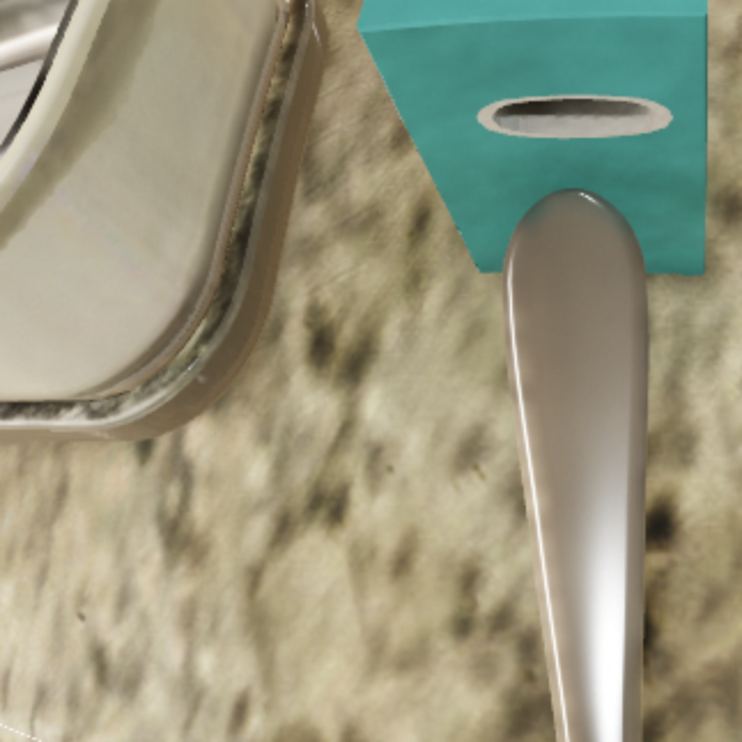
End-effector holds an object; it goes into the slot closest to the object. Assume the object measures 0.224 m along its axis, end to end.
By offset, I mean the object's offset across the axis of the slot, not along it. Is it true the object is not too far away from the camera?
No

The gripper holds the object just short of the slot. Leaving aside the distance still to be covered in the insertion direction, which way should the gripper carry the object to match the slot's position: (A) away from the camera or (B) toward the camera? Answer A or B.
B

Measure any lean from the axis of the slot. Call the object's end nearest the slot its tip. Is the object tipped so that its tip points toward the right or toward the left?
Its tip points toward the left.

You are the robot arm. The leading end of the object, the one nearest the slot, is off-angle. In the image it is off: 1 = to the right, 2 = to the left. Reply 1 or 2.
2

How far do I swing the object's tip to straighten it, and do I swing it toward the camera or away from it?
9°, away from the camera

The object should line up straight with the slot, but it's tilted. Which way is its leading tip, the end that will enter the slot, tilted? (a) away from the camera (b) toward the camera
b
